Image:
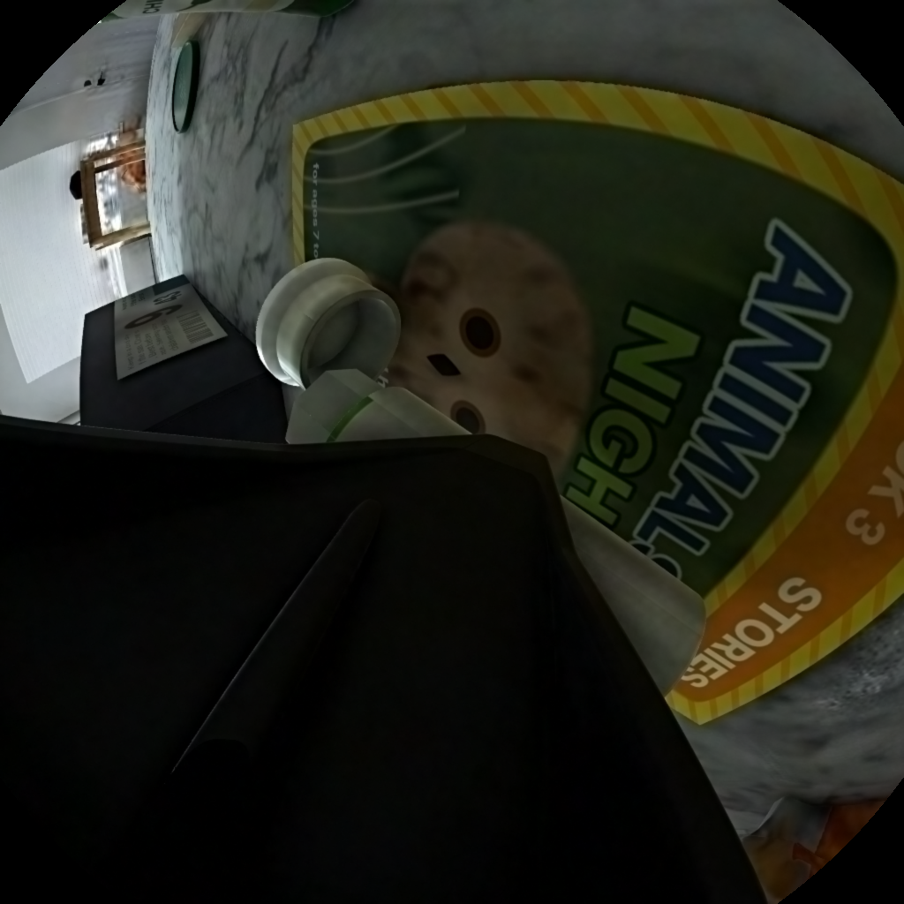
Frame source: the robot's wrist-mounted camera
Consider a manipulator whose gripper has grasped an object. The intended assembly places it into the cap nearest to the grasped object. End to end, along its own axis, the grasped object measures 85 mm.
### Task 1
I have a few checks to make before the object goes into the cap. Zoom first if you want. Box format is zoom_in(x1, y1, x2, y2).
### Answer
zoom_in(140, 150, 520, 530)
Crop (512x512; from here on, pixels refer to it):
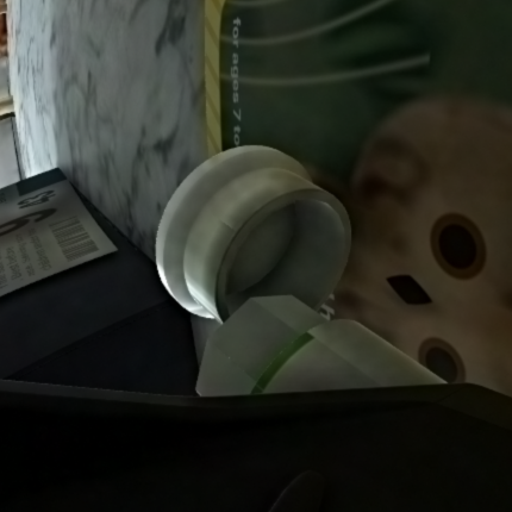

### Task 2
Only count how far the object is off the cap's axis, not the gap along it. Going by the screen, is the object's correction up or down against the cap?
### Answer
The correction is up on the screen.

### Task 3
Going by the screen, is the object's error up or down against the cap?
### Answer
The error is down on the screen.

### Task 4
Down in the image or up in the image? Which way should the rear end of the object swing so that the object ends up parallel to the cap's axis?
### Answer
down

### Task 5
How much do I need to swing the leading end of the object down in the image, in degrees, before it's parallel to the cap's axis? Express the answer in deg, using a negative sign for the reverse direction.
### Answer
-2

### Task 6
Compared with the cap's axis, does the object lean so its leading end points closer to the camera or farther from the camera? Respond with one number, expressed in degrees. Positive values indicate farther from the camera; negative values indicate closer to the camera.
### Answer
-2
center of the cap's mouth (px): (288, 268)
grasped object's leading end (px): (253, 355)
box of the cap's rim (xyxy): [225, 199, 344, 333]
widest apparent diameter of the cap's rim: 150 px
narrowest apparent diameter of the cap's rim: 99 px
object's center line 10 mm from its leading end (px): (291, 386)
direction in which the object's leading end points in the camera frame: [-0.77, -0.55, 0.33]
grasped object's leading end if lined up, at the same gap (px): (301, 278)
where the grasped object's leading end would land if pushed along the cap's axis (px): (241, 344)
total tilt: 3°
